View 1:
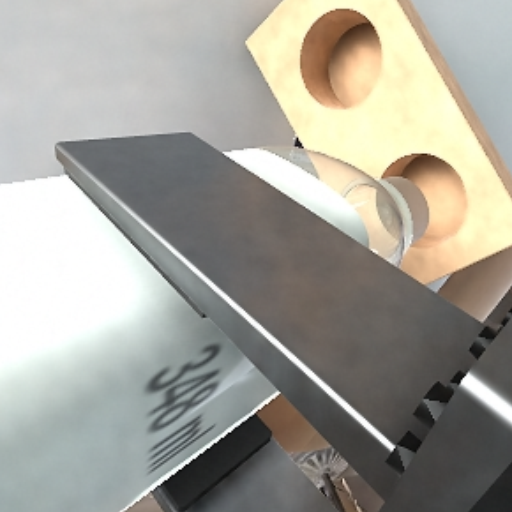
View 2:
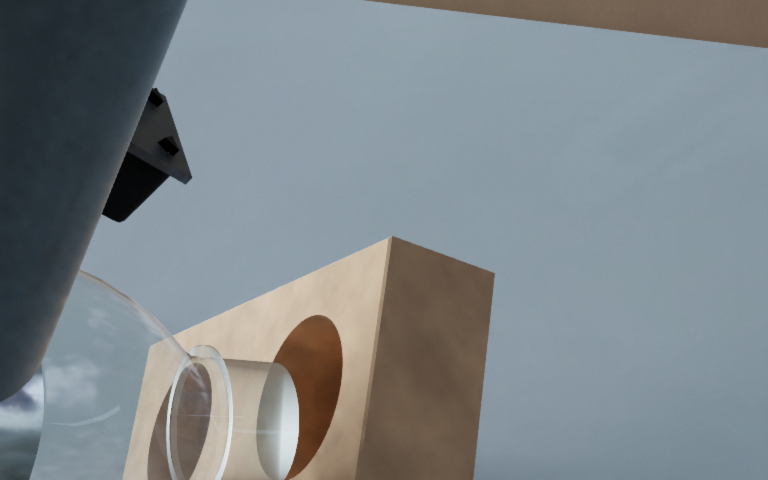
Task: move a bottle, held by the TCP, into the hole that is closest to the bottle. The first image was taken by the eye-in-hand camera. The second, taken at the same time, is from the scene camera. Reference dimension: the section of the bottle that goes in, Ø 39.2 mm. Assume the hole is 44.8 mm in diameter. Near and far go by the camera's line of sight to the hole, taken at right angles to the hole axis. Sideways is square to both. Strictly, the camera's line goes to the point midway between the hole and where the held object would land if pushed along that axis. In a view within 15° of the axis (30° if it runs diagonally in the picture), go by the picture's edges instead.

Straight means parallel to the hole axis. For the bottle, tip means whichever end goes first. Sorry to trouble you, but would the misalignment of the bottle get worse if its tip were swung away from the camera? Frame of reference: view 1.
No
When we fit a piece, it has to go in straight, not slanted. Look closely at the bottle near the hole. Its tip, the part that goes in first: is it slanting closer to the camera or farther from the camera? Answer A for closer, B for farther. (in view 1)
A
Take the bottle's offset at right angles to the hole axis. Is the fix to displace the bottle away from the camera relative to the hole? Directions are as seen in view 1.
No
